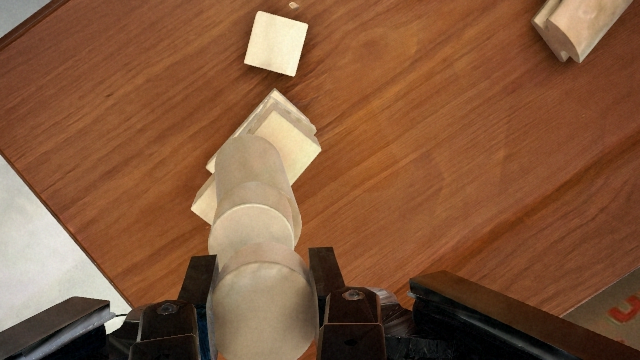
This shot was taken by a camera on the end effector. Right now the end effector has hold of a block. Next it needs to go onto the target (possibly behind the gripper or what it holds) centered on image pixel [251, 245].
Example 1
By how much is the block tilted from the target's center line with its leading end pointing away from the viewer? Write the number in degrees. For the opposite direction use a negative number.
10
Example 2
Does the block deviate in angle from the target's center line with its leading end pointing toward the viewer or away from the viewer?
away
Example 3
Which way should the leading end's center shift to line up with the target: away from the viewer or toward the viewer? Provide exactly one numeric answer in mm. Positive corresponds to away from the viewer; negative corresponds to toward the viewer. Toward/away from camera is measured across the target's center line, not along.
-6.0
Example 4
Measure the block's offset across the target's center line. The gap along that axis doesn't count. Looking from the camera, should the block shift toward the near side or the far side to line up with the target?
Near side
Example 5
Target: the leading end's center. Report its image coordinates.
[265, 288]
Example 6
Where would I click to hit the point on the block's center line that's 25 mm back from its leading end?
[264, 311]
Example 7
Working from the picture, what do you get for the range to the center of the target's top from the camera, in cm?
21.5 cm
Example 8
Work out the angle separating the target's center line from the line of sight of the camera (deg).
20 deg
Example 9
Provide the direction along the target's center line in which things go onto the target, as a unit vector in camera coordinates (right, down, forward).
[-0.08, -0.24, 0.97]
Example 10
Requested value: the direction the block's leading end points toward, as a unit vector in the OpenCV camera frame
[-0.08, -0.07, 0.99]
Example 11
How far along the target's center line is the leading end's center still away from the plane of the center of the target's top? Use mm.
21.5 mm
